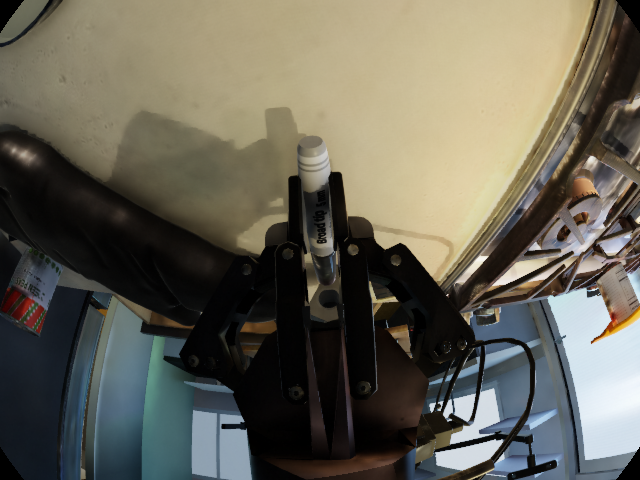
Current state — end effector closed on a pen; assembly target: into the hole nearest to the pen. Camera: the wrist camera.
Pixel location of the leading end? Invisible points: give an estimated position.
[326, 278]
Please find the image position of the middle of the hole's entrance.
[329, 298]
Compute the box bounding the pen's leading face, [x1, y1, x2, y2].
[317, 270, 335, 286]
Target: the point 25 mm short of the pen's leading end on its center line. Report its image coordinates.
[324, 264]
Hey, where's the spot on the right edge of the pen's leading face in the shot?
[335, 277]
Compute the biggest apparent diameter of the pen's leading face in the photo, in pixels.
18 px
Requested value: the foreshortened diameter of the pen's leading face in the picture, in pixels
16 px
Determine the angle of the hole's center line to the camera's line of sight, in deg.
25°
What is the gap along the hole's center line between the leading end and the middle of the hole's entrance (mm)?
26 mm
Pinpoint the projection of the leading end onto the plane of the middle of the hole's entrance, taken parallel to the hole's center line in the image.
[328, 291]
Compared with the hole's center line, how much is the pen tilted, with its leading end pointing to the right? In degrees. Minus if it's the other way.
0
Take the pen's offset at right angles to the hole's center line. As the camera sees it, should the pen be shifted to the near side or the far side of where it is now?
the near side
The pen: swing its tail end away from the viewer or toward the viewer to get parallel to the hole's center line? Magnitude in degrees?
away, 3°
